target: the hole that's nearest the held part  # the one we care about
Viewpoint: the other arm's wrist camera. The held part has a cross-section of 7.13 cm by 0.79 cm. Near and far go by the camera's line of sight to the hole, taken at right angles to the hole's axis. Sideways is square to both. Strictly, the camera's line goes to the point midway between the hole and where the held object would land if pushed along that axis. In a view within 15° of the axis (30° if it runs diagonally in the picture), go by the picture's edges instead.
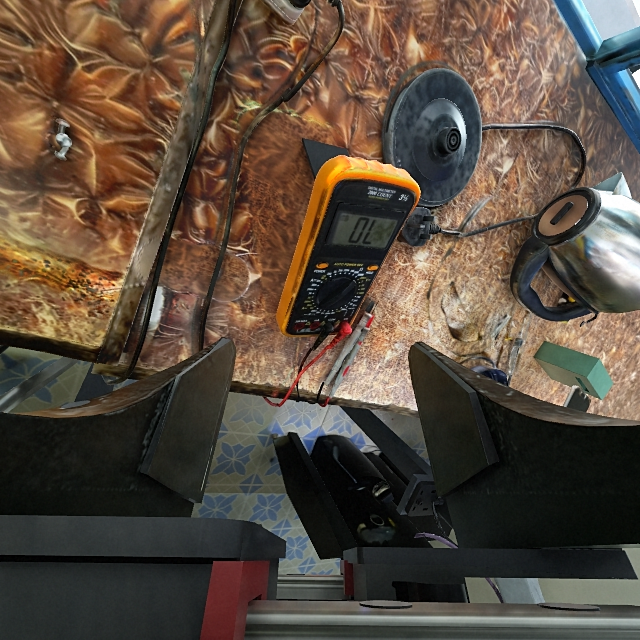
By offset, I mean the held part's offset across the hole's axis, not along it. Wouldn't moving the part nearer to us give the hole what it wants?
No

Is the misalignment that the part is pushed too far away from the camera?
No

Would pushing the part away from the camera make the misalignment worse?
No

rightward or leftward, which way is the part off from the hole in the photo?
rightward

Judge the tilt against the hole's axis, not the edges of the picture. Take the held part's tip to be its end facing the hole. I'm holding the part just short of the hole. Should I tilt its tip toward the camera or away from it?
Toward the camera.

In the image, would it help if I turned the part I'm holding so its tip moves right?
Yes
